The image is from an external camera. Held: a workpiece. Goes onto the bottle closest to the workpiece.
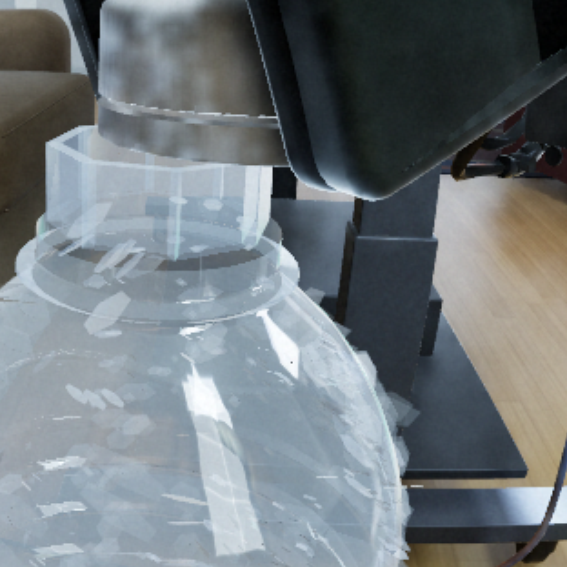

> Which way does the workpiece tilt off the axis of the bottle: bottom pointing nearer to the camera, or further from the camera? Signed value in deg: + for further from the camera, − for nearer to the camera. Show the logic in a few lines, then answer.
Bottom at [259, 134]
10 mm back along its center line: [260, 17]
If it were straight, that would be at [262, 17]
The difference has a component of 0.4 px further from the camera
At about 1.05 px/mm, that's 0.4 / 1.05 = 0.4 mm
Its top leans asin(0.4 / 10) = 2° that way, so its bottom points nearer to the camera
Answer: -2

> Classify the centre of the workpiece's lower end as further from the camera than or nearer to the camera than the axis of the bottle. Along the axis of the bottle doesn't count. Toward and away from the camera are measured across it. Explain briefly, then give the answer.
Bottom at [259, 134], bottle at [161, 142]
Gap along the axis ≈ 3.1 mm
Pushed straight on, it lands at [257, 169]
Its miss has a component of 22.7 px nearer to the camera
Scale that way ≈ 2.46 px/mm
Offset = 22.7 / 2.46 = 9.2 mm
Answer: nearer

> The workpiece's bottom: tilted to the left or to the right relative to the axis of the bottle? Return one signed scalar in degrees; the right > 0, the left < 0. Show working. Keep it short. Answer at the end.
Bottom at [259, 134]
10 mm back along its center line: [260, 17]
If it were straight, that would be at [262, 17]
The difference has a component of 1.2 px to the left
At about 11.53 px/mm, that's 1.2 / 11.53 = 0.1 mm
Its top leans asin(0.1 / 10) = 1° that way, so its bottom points to the right
Answer: 1
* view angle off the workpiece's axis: 81 degrees
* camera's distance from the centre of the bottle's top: 8.1 cm
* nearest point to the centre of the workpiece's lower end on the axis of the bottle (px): [162, 111]
